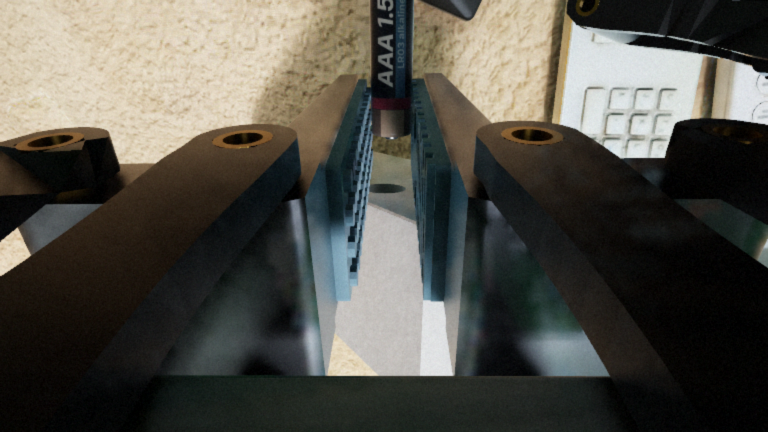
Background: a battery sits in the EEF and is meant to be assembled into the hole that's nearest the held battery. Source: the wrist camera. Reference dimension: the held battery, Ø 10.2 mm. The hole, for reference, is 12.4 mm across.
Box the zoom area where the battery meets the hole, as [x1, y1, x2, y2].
[240, 0, 570, 330]
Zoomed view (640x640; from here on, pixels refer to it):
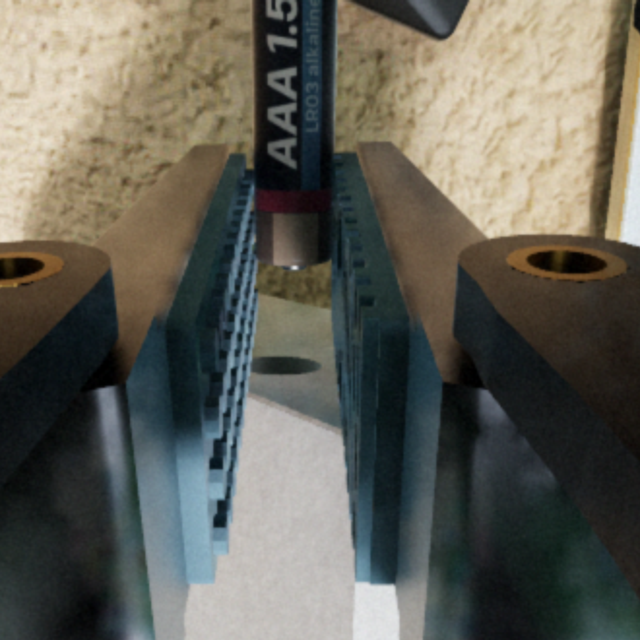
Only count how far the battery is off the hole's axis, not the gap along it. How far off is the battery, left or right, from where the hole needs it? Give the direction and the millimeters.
2 mm right
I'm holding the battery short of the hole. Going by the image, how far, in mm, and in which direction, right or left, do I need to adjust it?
2 mm, left
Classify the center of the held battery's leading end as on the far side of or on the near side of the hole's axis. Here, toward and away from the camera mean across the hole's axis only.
Near side
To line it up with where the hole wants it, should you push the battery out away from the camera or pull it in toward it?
Push out
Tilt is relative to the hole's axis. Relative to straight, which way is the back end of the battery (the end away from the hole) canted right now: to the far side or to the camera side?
Camera side
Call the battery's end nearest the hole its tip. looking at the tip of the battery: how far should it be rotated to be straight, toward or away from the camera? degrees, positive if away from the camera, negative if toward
-5.2°
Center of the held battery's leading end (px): [293, 268]
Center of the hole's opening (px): [279, 365]
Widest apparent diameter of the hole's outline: 85 px
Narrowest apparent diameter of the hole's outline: 19 px
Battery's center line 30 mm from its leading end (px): [294, 19]
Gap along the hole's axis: 15 mm
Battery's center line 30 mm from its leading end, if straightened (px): [297, 21]
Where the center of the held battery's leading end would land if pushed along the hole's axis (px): [291, 377]
